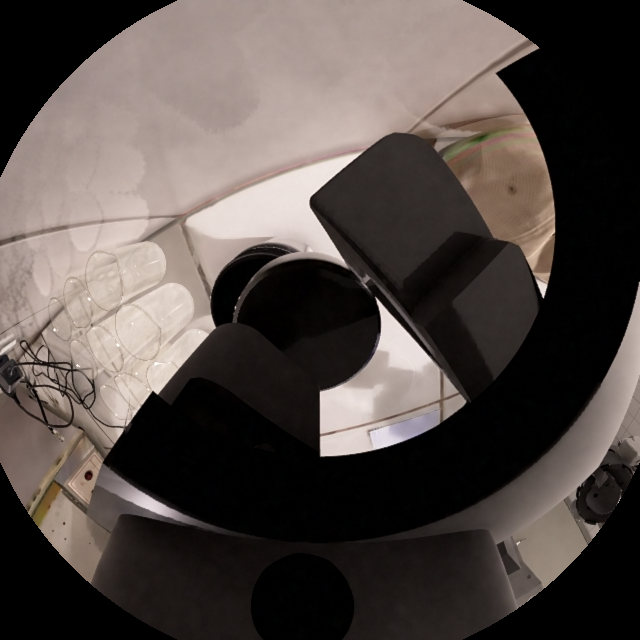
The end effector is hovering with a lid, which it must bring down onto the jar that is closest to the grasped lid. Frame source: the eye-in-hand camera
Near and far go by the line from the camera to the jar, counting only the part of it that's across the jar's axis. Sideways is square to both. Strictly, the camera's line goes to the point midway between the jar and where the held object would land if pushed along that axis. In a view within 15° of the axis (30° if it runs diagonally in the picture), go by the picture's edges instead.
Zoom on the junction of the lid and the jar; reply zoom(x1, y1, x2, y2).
zoom(200, 140, 500, 440)
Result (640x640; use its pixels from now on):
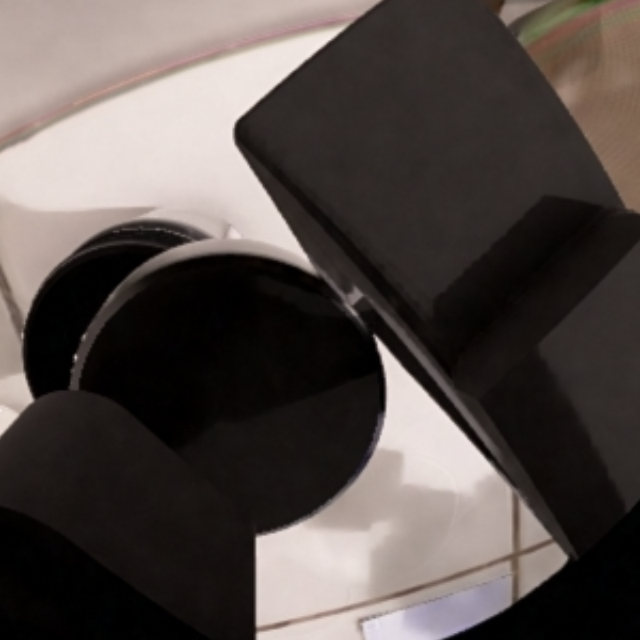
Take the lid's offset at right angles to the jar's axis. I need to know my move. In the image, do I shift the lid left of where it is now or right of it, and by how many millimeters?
Left of it, 22.1 mm
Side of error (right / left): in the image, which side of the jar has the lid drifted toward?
Right
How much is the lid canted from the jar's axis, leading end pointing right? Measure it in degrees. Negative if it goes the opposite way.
-4
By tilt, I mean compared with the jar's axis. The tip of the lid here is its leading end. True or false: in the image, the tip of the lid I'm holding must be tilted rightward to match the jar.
True
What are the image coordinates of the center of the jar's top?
(131, 366)
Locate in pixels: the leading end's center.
(227, 383)
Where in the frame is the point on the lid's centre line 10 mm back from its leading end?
(228, 403)
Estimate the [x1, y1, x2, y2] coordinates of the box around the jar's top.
[20, 243, 253, 469]
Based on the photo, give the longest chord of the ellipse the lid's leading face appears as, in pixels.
283
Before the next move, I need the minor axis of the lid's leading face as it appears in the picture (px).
259
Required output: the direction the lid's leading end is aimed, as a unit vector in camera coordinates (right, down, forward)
[-0.06, -0.42, 0.90]
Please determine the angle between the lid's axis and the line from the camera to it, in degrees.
25
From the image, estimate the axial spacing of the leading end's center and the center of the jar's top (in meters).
0.0044
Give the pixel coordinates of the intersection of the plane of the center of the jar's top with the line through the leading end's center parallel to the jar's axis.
(228, 375)
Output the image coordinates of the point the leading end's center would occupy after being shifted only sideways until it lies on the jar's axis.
(127, 373)
